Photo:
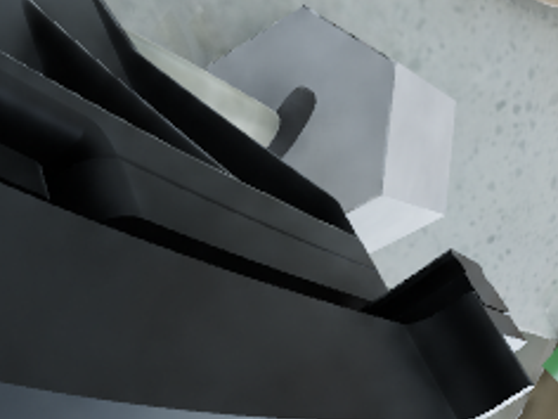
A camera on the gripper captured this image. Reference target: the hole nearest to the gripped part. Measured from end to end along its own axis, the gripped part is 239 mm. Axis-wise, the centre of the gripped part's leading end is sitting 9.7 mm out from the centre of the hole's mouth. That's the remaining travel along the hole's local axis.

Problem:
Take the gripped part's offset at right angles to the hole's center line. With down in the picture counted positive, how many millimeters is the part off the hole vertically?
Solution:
7.0 mm

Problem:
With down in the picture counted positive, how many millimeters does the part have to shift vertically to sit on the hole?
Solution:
-7.0 mm

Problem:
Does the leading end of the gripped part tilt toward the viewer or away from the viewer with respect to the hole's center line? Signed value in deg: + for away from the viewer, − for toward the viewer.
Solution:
+1

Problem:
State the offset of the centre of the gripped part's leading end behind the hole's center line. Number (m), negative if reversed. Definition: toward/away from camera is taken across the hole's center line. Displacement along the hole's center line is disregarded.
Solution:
-0.0014
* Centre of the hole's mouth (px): [286, 125]
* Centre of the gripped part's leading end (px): [259, 145]
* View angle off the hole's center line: 33°
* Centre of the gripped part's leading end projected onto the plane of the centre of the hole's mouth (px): [280, 153]
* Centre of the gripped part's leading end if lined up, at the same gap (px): [265, 116]
